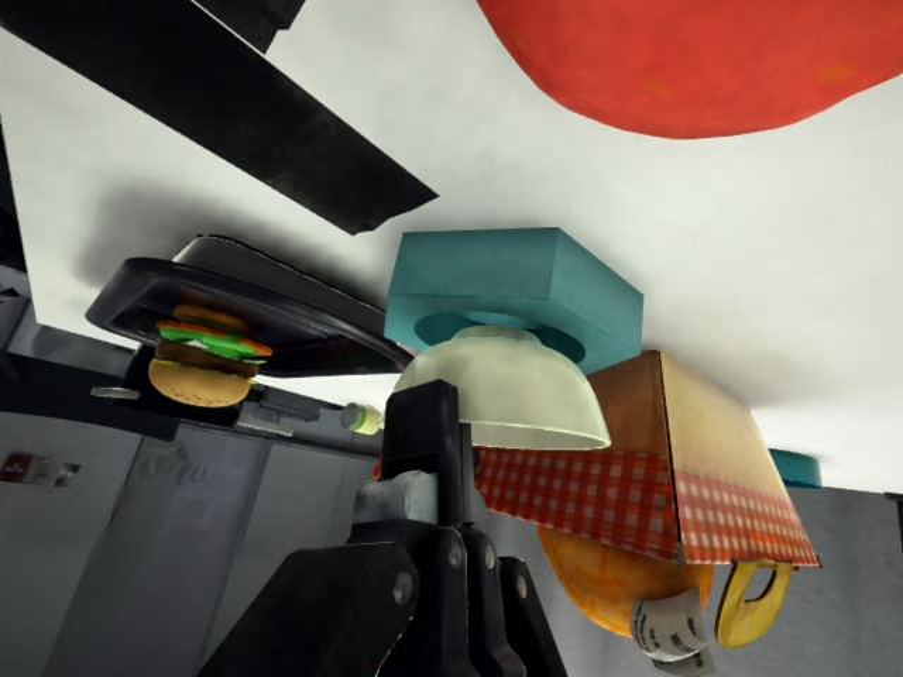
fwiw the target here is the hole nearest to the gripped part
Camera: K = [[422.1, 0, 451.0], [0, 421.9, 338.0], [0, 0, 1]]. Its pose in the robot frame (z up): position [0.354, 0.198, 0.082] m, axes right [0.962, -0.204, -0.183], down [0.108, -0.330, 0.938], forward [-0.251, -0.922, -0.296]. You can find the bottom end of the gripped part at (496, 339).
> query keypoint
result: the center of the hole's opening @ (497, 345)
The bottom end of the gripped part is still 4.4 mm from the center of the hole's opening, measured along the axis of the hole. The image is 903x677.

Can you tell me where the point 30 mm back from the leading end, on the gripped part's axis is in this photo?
(492, 416)
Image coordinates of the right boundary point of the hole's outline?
(583, 359)
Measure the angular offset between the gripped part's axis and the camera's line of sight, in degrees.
72 degrees
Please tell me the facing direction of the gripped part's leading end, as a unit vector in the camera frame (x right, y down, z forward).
[0.09, -0.95, 0.31]
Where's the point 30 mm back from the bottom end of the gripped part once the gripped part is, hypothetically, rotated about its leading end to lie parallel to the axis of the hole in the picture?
(484, 415)
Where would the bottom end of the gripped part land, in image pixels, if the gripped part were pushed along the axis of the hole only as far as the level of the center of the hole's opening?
(498, 329)
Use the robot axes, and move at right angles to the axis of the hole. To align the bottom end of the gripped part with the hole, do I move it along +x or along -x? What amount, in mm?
-x, 3 mm
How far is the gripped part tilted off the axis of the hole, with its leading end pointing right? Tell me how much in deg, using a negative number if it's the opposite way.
-6
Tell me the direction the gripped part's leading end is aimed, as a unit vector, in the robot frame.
[-0.10, 0.01, -1.00]
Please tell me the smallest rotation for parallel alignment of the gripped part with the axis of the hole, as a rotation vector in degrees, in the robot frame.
[0, -6, 0]
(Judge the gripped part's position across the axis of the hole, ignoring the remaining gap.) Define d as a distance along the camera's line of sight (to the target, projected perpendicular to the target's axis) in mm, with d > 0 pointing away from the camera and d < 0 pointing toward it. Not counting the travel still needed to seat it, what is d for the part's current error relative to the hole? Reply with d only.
-21
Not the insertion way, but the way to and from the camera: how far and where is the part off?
21 mm too close to the camera
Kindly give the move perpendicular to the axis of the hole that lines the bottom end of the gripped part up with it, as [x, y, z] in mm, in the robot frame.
[-2.5, -21.2, 0.0]
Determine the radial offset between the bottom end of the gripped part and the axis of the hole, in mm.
21 mm
